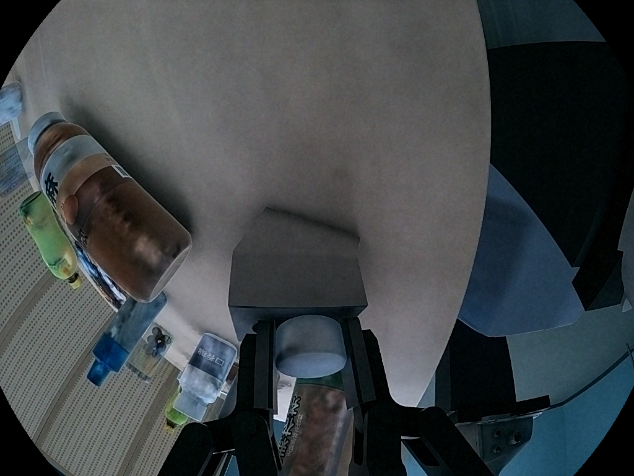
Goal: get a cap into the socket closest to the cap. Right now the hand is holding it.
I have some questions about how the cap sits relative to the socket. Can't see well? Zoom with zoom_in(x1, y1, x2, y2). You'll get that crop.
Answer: zoom_in(230, 230, 410, 410)
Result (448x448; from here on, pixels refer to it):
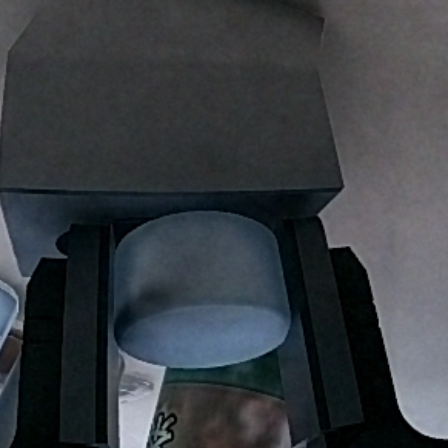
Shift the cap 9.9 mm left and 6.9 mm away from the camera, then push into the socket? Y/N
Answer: No. Swing the cap's tail end 15.0° away from the camera, pivoting on its leading end. Then make that move, and push it straight in.
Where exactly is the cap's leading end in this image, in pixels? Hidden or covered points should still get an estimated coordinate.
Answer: [196, 254]
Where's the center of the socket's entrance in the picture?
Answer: [142, 245]
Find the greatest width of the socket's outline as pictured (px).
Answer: 174 px
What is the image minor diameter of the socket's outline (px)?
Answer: 50 px
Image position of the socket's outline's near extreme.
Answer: [136, 217]
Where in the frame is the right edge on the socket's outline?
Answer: [229, 239]
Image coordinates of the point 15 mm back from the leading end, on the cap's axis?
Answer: [203, 329]
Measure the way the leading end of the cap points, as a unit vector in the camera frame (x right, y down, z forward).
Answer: [-0.09, -0.60, 0.80]
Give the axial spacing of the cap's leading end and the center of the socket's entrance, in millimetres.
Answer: 4.5 mm
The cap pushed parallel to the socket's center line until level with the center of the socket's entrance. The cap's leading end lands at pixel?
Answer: [194, 231]
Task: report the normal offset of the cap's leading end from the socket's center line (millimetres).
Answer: 12.1 mm
